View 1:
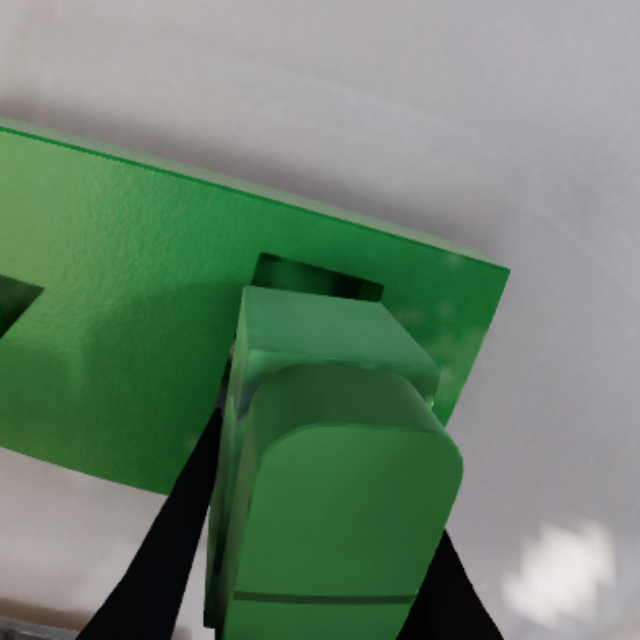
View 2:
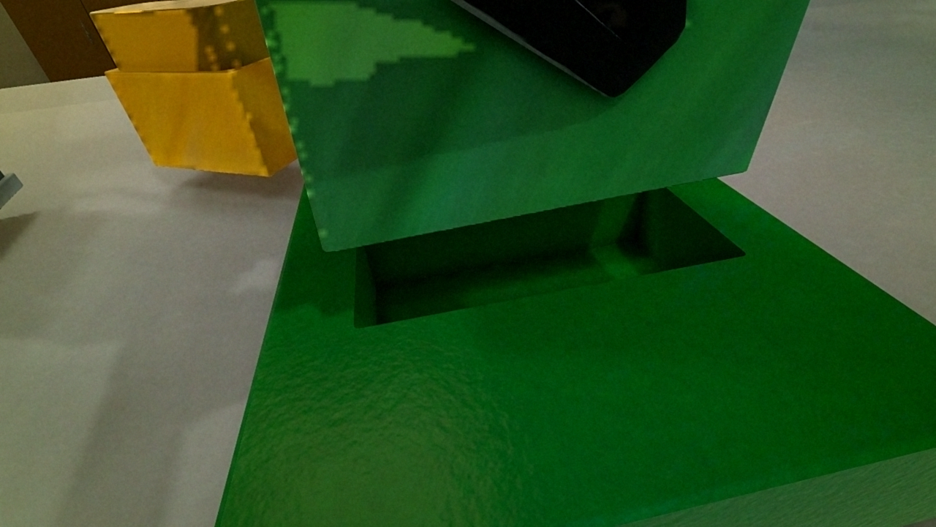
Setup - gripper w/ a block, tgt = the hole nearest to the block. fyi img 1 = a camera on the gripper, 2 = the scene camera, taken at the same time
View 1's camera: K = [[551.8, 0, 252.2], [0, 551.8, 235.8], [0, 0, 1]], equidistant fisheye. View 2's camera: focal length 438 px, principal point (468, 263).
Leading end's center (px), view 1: (290, 420)
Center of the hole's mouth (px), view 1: (285, 383)
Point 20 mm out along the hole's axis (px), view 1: (292, 424)
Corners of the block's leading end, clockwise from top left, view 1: (243, 284), (382, 302), (327, 527), (208, 517)
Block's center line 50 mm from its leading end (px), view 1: (320, 568)
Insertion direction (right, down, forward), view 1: [-0.03, -0.21, 0.98]
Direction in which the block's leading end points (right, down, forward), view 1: [-0.03, -0.16, 0.99]
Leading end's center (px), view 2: (517, 164)
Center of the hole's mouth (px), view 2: (529, 235)
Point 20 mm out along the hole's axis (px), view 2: (529, 127)
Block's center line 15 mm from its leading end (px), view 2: (520, 64)
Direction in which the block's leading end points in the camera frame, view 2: [0.03, 0.81, 0.59]
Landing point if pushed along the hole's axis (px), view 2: (518, 239)
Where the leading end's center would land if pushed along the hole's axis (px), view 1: (285, 391)
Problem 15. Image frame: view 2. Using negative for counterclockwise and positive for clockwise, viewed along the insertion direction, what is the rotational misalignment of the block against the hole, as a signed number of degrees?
-7°
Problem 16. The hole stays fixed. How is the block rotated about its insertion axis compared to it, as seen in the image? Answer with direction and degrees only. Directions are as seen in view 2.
counterclockwise 7 degrees
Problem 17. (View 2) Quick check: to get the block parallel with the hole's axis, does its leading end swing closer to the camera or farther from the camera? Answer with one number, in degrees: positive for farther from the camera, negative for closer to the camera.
1
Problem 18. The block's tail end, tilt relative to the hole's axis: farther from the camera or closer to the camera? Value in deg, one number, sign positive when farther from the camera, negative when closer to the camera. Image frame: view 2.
1
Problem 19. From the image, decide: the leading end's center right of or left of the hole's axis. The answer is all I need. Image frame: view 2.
Left
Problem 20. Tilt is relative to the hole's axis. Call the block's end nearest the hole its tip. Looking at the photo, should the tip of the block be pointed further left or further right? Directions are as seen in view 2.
It should be pointed further right.
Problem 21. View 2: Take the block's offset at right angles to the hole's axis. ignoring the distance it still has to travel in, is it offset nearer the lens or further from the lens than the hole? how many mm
nearer the lens, 1 mm
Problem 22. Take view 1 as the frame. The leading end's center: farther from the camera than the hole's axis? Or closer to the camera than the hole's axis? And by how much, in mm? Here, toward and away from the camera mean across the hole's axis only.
Farther, 2 mm
